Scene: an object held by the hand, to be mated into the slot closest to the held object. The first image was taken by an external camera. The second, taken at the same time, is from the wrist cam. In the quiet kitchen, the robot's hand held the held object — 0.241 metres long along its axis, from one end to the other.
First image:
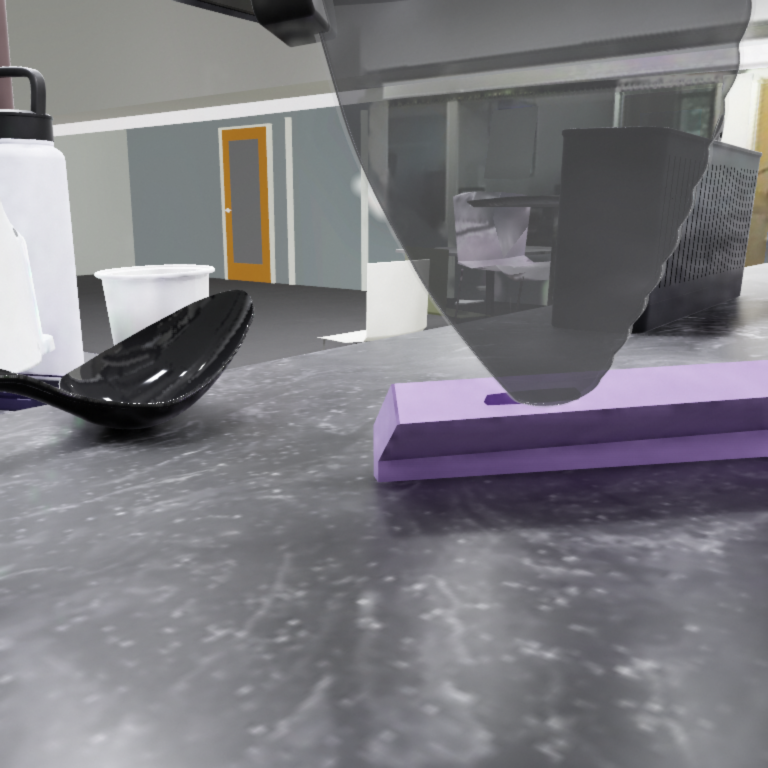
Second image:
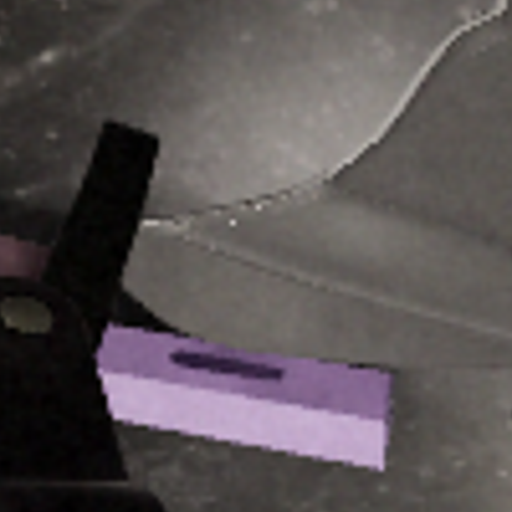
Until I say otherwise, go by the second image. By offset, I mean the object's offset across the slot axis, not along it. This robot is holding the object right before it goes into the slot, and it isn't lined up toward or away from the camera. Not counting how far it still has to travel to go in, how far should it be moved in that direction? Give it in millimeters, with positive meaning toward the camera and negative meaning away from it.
+5 mm
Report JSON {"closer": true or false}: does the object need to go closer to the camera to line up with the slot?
{"closer": true}
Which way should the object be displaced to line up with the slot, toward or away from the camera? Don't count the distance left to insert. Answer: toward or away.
toward
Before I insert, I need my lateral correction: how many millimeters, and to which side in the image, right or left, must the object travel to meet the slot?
2 mm, right
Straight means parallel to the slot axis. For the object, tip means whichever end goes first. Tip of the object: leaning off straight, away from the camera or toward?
Away
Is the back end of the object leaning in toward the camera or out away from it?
toward
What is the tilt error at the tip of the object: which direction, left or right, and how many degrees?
Left, 11.3°
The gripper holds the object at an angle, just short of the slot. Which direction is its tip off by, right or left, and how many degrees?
Left, 11.3 degrees
